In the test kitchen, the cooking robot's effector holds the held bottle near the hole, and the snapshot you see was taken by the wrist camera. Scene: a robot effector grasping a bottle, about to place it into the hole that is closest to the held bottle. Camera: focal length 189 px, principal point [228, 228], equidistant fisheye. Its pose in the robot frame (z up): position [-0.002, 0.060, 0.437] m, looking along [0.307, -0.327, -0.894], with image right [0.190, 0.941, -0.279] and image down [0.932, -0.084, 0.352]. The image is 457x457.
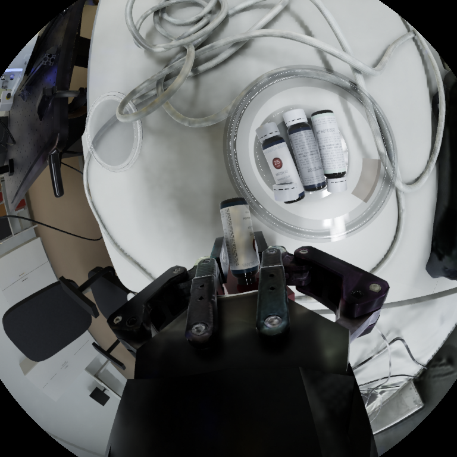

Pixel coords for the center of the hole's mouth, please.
[250, 285]

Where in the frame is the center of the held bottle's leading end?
[247, 281]

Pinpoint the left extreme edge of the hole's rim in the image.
[236, 287]

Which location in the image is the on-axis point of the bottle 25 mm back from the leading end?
[242, 253]

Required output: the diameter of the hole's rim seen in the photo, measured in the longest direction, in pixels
29 px

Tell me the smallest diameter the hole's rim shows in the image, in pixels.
17 px

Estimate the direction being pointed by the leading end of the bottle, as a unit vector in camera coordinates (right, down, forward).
[0.17, 0.98, -0.03]

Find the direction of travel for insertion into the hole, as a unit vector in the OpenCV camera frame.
[0.19, 0.93, 0.31]

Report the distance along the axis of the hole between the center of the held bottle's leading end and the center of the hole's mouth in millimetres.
4.7 mm

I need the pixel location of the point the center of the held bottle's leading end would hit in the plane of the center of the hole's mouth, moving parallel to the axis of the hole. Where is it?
[247, 286]

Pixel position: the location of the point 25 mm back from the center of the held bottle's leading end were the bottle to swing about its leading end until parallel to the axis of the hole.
[242, 256]

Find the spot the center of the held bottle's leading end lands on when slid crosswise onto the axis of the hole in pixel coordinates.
[250, 281]

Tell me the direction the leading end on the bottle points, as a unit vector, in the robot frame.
[0.94, 0.09, 0.32]

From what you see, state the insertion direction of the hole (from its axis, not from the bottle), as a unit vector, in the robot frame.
[1.00, 0.00, 0.00]

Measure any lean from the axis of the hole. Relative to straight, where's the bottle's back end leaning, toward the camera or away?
It's leaning away from the camera.

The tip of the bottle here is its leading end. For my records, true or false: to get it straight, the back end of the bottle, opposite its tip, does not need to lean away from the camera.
True

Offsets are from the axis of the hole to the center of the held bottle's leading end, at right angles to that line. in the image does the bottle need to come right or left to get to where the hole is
right

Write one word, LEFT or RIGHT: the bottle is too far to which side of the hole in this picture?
LEFT
